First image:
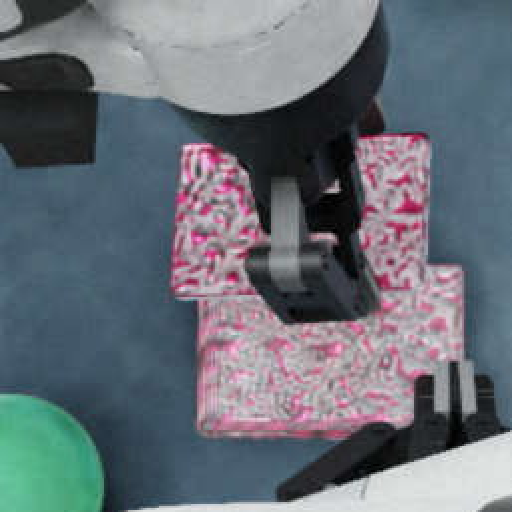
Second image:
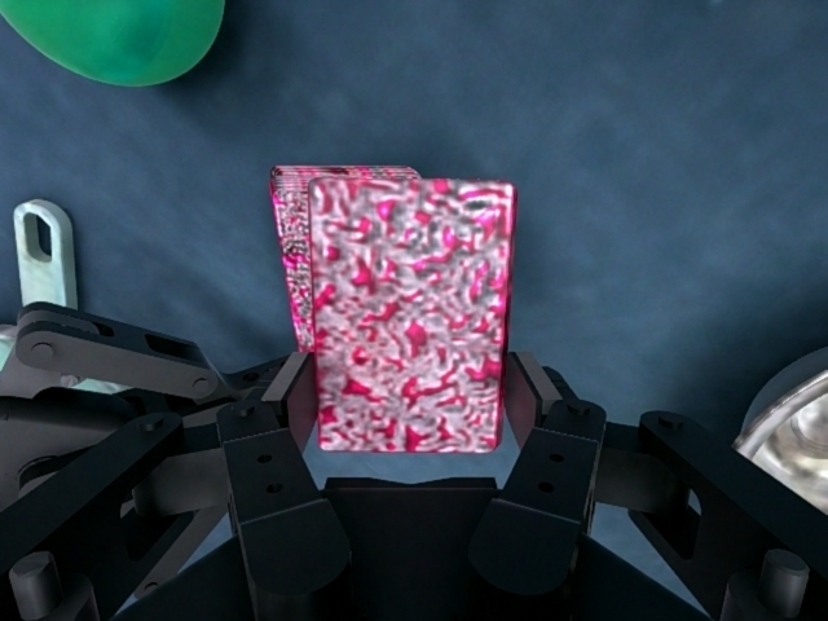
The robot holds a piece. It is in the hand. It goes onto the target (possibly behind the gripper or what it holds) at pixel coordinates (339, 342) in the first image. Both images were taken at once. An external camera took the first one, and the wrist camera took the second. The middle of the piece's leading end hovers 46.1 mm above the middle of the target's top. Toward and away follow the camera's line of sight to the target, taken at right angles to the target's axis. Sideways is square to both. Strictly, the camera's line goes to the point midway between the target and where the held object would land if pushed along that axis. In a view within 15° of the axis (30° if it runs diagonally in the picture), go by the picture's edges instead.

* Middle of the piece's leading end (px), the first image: [305, 216]
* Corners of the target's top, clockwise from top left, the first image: [213, 261], [464, 263], [465, 424], [212, 423]
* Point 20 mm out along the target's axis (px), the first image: [339, 328]
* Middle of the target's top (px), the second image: [353, 292]
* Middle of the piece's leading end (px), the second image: [415, 325]
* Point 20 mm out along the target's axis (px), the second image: [340, 315]
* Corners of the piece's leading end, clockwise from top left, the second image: [314, 181], [517, 182], [501, 447], [327, 447]
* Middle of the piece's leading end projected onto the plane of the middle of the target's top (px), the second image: [432, 268]
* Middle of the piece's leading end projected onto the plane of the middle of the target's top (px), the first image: [304, 252]
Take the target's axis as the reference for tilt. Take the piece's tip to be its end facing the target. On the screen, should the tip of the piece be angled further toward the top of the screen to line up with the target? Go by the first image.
Yes
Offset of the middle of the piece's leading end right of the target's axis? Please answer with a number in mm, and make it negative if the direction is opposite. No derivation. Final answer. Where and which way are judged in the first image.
-12.9
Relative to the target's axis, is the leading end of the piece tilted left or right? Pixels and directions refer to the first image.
Right
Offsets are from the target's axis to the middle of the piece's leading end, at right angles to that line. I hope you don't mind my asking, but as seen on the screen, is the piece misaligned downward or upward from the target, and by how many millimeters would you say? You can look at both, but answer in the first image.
Upward, 33.3 mm
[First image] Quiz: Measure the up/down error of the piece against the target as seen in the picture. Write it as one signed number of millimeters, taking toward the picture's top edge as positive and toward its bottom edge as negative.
+33.3 mm
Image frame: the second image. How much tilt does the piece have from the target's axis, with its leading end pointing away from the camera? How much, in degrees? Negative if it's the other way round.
15
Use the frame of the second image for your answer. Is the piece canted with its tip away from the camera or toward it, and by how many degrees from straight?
Tip away from the camera, 15°
